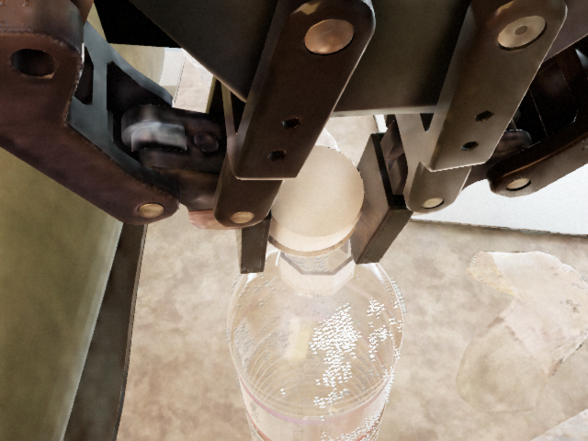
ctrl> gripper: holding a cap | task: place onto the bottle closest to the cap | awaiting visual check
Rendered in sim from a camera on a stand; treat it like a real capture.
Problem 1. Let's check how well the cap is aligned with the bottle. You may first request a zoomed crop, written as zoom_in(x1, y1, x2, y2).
zoom_in(200, 110, 380, 290)
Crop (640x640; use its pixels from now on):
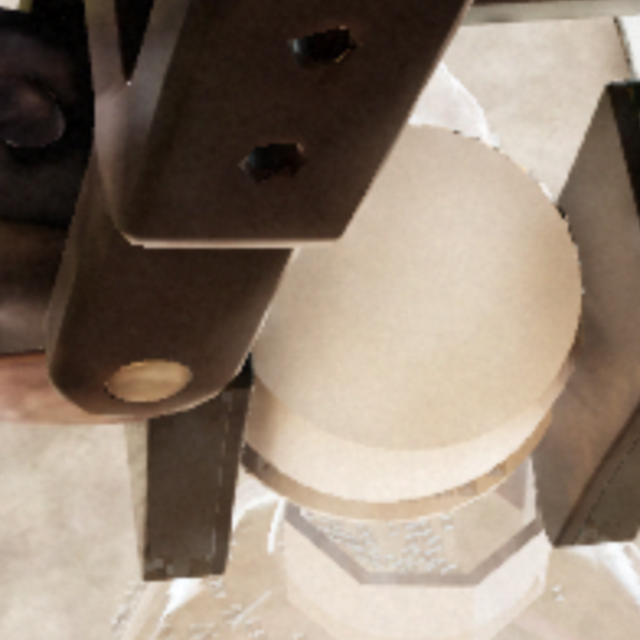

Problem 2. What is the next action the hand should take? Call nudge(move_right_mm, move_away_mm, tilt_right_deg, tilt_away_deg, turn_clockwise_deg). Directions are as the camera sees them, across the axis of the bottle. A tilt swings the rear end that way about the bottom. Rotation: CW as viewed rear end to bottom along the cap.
nudge(3.7, 1.2, -5, 20, 0)

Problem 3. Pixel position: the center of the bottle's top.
(418, 477)

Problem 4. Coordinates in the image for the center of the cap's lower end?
(377, 346)

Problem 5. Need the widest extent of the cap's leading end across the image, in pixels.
377 px

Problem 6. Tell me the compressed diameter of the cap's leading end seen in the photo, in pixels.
345 px

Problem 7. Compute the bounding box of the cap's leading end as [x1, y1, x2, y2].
[189, 177, 565, 524]

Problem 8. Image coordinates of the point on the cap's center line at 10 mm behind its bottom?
(388, 298)

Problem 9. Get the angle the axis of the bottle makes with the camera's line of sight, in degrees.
38 degrees

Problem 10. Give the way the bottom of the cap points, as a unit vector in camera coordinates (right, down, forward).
[-0.06, 0.34, 0.94]

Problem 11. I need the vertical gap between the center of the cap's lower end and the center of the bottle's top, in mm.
18.7 mm

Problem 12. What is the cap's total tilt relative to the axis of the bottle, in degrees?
20 degrees
